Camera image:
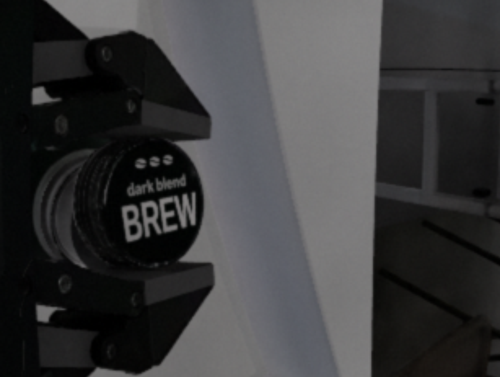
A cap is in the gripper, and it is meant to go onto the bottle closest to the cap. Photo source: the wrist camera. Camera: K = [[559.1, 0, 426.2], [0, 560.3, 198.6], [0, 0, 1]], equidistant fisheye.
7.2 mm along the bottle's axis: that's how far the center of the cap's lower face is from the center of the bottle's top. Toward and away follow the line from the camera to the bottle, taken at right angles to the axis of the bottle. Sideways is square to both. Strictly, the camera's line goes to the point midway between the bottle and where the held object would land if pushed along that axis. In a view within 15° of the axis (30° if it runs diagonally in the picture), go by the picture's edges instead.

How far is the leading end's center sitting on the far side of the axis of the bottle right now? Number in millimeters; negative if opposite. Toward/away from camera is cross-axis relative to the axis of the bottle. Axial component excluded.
-4.4
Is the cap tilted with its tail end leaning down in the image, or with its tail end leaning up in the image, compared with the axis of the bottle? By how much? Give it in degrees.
11.1 degrees up
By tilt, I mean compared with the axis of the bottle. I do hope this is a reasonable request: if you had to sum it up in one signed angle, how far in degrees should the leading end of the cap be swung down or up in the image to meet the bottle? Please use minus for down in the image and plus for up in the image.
+11.1°
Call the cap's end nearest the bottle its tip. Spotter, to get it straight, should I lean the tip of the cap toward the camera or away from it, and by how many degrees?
Away from the camera, 2.7°
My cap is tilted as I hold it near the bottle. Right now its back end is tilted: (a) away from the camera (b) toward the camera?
a
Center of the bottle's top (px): (118, 225)
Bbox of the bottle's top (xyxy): [71, 171, 163, 276]
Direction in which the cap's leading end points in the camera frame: [-0.89, 0.02, 0.46]
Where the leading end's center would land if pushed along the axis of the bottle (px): (115, 199)
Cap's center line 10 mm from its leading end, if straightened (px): (138, 208)
